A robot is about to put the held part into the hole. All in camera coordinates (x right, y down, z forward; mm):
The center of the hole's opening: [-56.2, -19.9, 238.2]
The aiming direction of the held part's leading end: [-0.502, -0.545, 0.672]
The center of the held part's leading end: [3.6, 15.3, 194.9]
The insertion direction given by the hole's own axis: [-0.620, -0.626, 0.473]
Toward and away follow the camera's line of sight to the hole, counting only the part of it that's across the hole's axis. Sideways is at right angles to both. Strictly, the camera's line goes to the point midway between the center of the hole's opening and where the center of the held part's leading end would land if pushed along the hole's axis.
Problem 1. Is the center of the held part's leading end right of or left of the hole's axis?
Right

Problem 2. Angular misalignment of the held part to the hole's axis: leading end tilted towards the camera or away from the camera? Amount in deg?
Away, 14 deg

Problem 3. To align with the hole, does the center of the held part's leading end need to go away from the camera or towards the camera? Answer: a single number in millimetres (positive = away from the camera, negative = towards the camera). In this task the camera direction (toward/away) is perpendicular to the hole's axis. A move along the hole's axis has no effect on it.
8

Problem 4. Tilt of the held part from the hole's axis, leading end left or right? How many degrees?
Right, 3 deg
